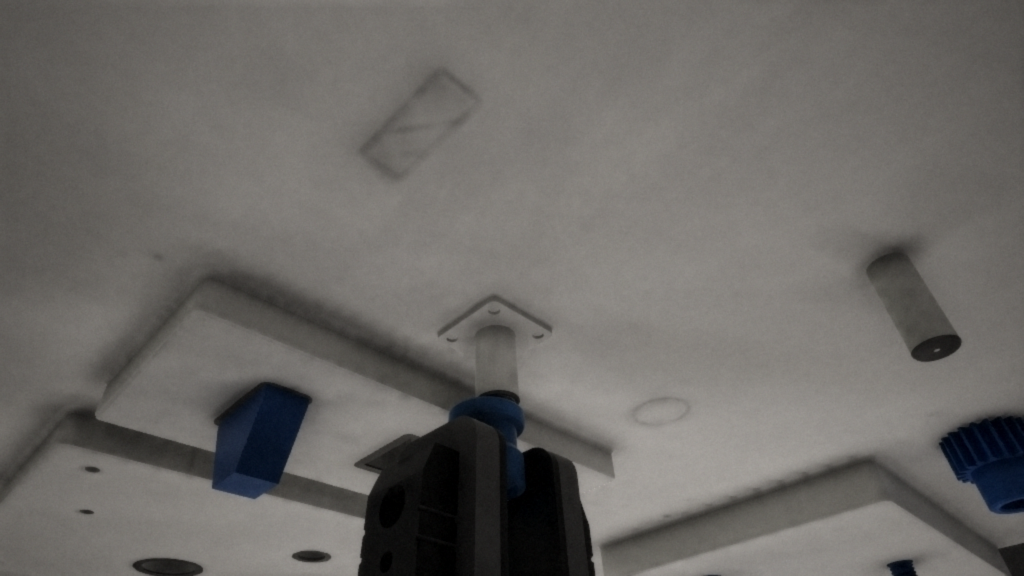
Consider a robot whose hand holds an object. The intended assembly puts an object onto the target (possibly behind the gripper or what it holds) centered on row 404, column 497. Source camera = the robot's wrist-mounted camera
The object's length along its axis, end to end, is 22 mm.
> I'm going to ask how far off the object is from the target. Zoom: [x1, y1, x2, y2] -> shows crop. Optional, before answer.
[420, 350, 550, 480]
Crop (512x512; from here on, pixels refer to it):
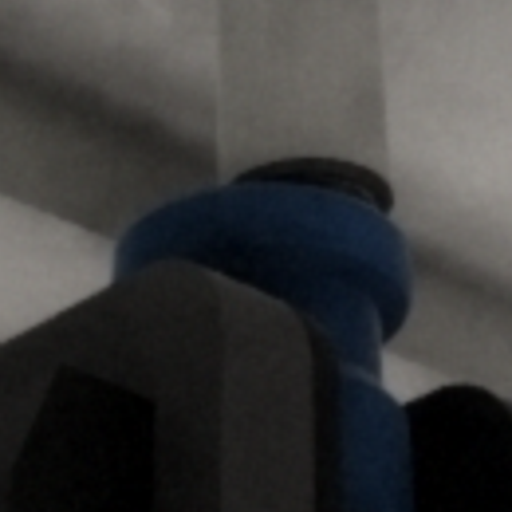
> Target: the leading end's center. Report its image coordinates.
[261, 251]
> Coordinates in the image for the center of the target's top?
[306, 212]
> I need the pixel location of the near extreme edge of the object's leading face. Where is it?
[258, 175]
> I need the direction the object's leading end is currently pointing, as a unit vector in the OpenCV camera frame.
[-0.04, -0.77, 0.64]
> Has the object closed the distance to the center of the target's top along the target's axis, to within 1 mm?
yes
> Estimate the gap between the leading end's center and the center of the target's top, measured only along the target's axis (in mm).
0.4 mm
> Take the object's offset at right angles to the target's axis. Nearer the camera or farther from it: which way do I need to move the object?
Nearer the camera.
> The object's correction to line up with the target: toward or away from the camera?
Toward
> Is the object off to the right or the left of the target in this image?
The left
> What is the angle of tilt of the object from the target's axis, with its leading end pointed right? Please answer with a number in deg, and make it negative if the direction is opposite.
0
